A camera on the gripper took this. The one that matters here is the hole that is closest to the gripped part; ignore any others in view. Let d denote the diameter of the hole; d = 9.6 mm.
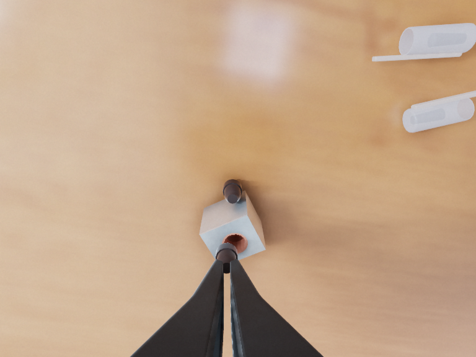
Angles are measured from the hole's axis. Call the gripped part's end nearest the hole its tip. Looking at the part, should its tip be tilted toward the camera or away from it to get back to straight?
toward

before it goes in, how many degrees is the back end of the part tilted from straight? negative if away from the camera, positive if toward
+9.4°

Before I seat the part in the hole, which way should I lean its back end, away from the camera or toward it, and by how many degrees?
Away from the camera, by 9.4 degrees.

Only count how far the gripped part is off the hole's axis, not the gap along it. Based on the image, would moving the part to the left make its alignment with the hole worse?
Yes

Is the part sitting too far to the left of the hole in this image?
Yes
